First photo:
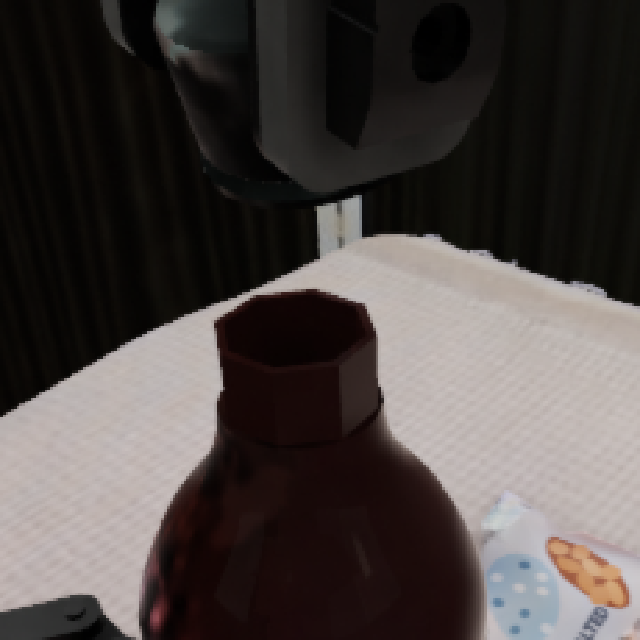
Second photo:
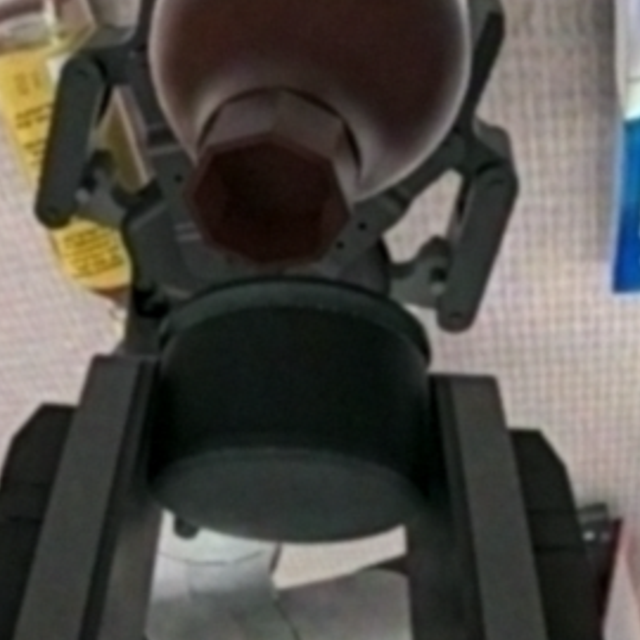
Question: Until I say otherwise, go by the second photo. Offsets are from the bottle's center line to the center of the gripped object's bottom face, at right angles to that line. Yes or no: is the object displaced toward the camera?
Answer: Yes

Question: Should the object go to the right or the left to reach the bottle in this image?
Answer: The left

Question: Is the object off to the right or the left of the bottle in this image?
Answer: The right

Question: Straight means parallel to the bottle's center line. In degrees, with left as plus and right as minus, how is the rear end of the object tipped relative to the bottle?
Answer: -6°

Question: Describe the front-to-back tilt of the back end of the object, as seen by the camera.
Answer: Leaning away from the camera
